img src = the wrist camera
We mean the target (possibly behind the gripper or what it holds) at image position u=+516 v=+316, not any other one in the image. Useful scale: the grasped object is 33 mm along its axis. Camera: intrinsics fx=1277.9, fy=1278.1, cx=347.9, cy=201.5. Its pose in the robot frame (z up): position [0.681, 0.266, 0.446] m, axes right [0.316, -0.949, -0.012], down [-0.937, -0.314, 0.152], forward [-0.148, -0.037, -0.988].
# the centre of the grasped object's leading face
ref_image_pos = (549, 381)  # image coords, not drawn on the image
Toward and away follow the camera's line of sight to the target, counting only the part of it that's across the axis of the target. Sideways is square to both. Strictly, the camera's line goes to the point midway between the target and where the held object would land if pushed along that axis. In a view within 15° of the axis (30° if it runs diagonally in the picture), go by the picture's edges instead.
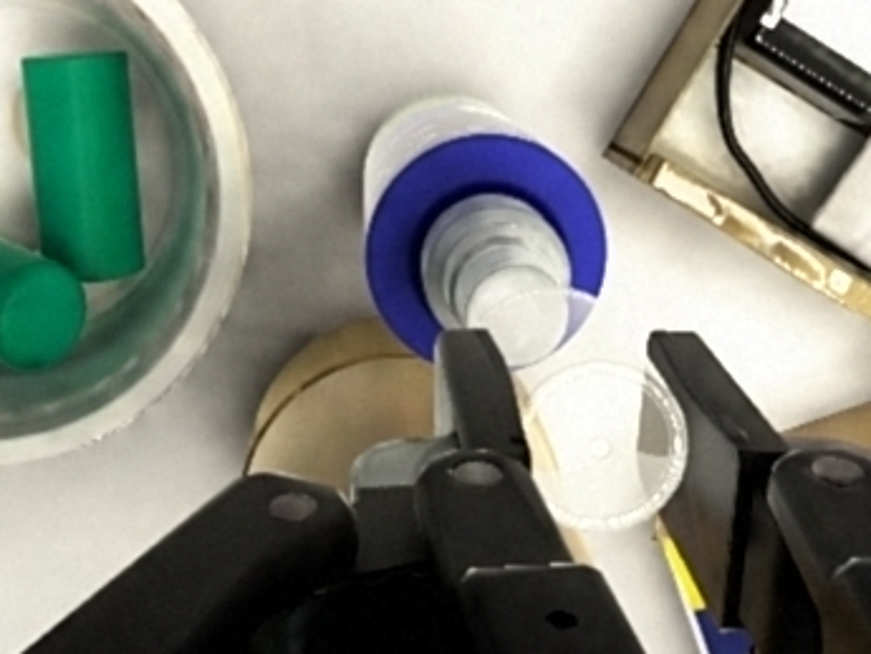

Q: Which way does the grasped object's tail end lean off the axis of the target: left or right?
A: right
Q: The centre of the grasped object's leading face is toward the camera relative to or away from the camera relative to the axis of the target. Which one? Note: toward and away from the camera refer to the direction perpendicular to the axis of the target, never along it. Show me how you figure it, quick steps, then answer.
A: Leading end at (549, 381), target at (516, 316)
Gap along the axis ≈ 31.6 mm
Pushed straight on, it lands at (522, 326)
Its miss has a component of 11.7 px away from the camera
Scale that way ≈ 5.81 px/mm
Offset = 11.7 / 5.81 = 2.0 mm
Answer: away
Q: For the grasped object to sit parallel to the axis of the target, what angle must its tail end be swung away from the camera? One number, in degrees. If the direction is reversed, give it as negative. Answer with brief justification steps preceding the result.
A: Leading end at (549, 381)
30 mm back along its center line: (594, 440)
If it were straight, that would be at (585, 454)
The difference has a component of 7.9 px toward the camera
At about 7.99 px/mm, that's 7.9 / 7.99 = 1.0 mm
Its tail end leans asin(1.0 / 30) = 2° that way, so its leading end points away from the camera
Answer: 2
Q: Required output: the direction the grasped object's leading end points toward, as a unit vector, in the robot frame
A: [-0.06, 0.02, -1.00]
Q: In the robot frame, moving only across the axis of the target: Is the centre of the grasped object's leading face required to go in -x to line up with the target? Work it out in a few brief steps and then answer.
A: Move right ≈ -0.1 mm, along [0.71, -0.71, 0.00]
Move away from the camera ≈ -2.0 mm, along [-0.71, -0.71, 0.00]
x: -0.1 × 0.71 + -2.0 × -0.71 = 1.3 mm
Answer: no
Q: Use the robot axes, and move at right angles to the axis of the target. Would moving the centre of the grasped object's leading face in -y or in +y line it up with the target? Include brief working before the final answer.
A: Move right ≈ -0.1 mm, along [0.71, -0.71, 0.00]
Move away from the camera ≈ -2.0 mm, along [-0.71, -0.71, 0.00]
y: -0.1 × -0.71 + -2.0 × -0.71 = 1.5 mm
Answer: +y
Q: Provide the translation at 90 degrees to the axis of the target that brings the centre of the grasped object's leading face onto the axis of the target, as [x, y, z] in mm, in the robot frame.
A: [1.4, 1.5, 0.0]
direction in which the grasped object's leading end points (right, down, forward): [-0.02, -0.10, 0.99]
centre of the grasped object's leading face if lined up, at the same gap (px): (542, 369)
